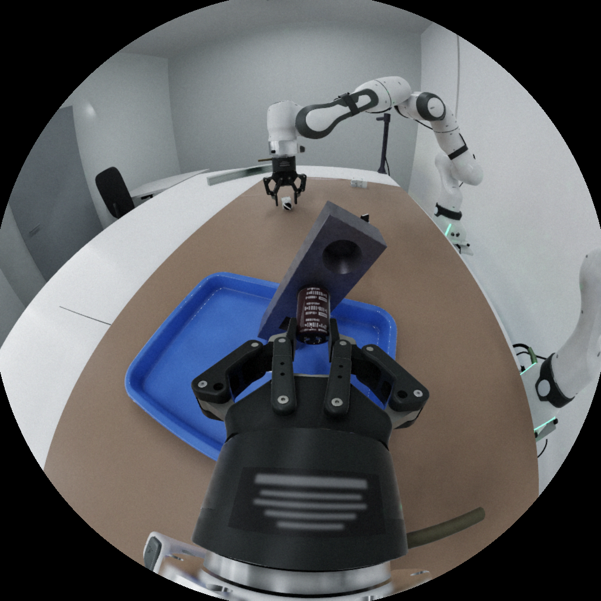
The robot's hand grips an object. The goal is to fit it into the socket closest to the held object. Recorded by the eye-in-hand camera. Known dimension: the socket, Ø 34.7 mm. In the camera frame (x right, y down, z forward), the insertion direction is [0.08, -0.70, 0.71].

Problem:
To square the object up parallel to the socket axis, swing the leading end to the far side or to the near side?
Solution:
Far side
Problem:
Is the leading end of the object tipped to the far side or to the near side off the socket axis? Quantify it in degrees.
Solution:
12 deg to the near side
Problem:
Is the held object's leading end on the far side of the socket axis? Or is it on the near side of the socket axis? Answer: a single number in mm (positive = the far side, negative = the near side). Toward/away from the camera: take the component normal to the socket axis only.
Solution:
-7.6
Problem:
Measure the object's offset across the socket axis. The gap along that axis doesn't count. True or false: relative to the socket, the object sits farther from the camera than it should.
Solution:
False
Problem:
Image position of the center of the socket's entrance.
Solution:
(313, 297)
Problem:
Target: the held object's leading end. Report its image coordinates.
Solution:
(313, 295)
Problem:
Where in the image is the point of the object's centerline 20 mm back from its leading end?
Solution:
(313, 314)
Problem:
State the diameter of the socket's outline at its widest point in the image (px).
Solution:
35
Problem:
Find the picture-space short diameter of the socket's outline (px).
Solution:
25
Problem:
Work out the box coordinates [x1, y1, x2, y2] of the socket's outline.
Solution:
[296, 283, 331, 309]
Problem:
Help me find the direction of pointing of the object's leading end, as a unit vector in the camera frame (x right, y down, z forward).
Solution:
[0.06, -0.83, 0.55]
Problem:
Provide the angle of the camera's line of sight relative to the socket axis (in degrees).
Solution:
44
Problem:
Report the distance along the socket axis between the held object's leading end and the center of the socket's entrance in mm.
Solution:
6.4 mm
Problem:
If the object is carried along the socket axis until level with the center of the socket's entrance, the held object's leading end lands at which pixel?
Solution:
(314, 291)
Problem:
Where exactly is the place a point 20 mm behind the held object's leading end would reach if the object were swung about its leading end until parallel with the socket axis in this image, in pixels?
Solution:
(313, 311)
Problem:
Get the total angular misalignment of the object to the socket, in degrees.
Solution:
12
